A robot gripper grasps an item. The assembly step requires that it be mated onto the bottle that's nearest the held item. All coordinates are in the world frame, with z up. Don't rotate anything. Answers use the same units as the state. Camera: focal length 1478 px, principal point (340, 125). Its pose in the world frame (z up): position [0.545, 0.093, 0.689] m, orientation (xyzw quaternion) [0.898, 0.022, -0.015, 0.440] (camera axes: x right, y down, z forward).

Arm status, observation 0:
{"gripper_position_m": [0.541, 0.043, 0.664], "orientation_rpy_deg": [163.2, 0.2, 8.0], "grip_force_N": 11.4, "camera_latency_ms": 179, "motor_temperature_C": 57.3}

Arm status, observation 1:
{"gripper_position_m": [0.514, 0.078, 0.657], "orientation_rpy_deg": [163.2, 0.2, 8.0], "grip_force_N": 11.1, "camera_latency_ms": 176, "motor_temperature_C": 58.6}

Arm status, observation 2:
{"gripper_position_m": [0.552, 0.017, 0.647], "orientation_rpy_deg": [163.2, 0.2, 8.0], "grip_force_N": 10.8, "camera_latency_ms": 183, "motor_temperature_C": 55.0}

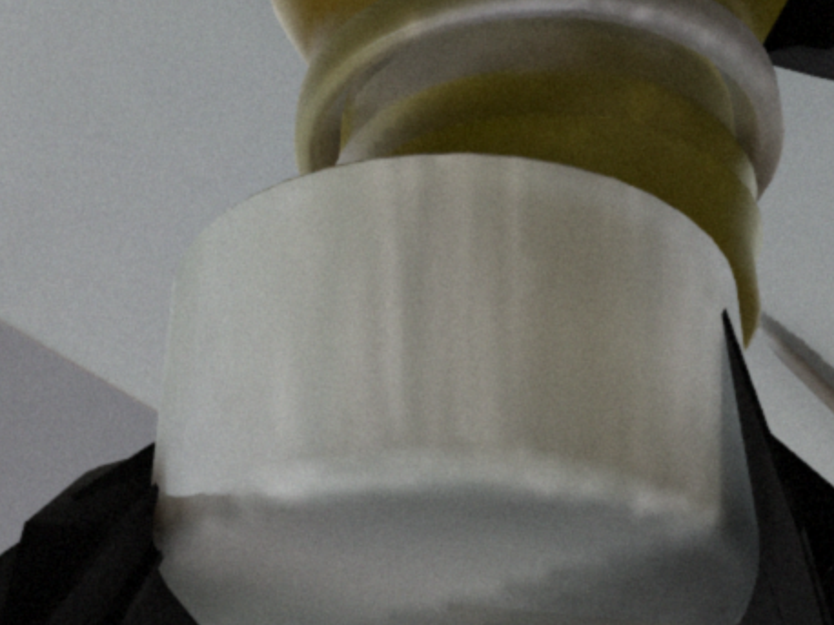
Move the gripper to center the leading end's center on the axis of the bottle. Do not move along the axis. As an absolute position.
[0.559, 0.010, 0.647]

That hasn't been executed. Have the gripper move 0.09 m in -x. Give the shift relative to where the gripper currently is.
[-0.090, 0.000, 0.000]

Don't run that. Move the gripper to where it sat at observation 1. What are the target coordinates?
[0.514, 0.078, 0.657]
